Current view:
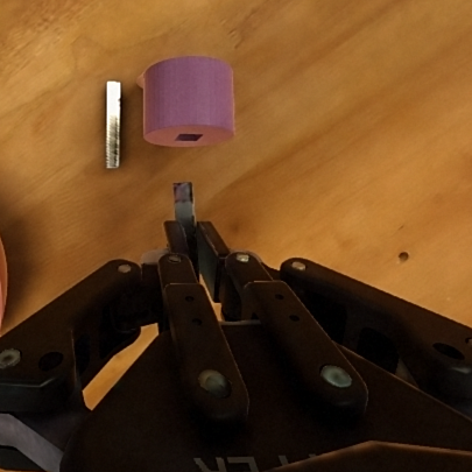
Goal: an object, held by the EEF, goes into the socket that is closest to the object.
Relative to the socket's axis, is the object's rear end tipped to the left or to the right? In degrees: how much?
2° right
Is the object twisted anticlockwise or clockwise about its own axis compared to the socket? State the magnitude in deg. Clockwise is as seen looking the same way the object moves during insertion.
17° anticlockwise
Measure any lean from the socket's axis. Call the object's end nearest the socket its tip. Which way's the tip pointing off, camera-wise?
Away from the camera.
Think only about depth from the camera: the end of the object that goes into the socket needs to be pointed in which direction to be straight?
Toward the camera
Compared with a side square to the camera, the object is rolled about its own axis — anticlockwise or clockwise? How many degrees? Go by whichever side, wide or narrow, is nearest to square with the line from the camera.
4° anticlockwise
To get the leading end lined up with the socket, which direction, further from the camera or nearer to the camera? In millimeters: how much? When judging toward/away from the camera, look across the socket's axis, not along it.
Unclear from this view: probably between 8 mm nearer and 3 mm further. A closer look or another angle would help.
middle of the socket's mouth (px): (188, 137)
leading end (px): (183, 185)
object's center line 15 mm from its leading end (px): (184, 214)
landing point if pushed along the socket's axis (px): (182, 139)
